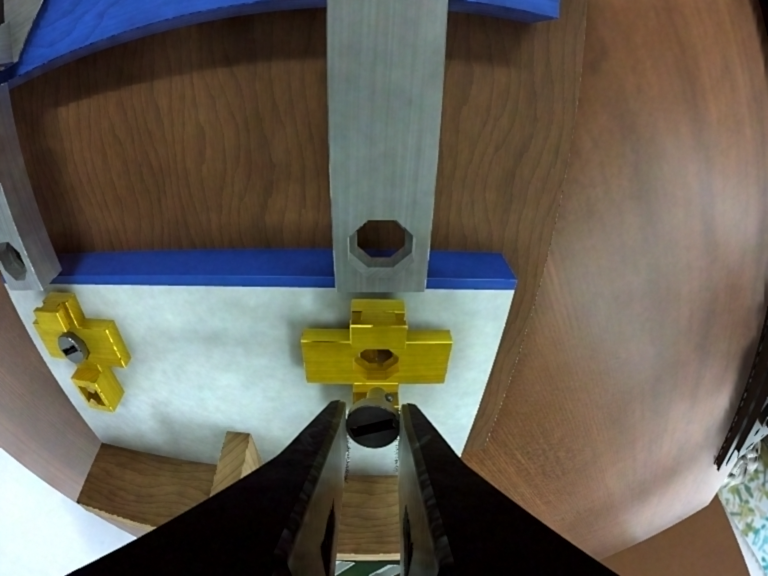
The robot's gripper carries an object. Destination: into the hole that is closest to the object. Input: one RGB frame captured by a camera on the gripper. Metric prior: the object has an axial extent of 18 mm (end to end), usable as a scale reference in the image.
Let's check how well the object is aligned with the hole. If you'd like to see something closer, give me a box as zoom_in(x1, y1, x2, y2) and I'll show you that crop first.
zoom_in(320, 300, 500, 480)
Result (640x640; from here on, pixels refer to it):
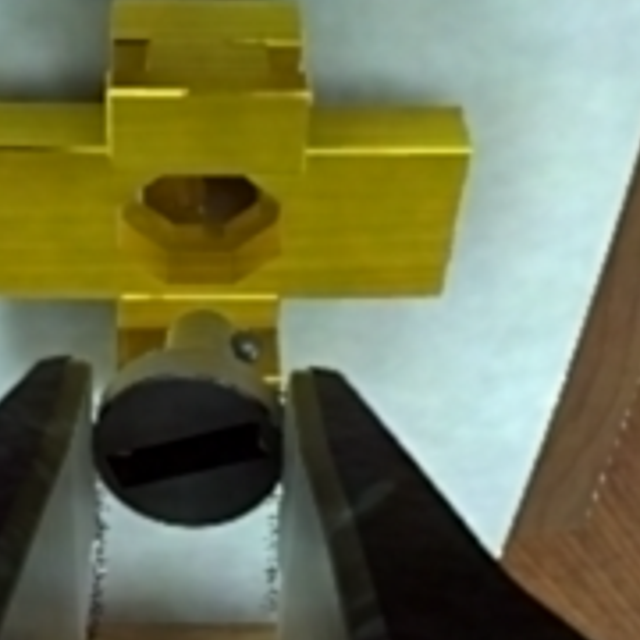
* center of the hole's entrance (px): (201, 230)
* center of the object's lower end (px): (204, 331)
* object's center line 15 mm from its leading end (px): (191, 430)
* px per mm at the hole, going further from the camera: 7.5
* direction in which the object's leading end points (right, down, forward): [0.05, -0.25, 0.97]
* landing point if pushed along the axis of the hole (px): (202, 229)
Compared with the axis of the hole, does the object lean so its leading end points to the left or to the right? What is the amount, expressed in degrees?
right, 4.7°
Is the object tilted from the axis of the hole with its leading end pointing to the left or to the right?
right
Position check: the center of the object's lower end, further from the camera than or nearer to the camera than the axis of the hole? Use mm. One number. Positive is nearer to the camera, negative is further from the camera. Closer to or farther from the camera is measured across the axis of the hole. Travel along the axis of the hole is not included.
0
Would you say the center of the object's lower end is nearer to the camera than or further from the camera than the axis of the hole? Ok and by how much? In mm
0 mm
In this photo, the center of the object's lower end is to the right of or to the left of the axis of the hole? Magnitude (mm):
0 mm
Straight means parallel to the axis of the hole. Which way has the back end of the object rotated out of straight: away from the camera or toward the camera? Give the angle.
Toward the camera, 19.5°
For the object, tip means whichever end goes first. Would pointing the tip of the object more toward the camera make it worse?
No
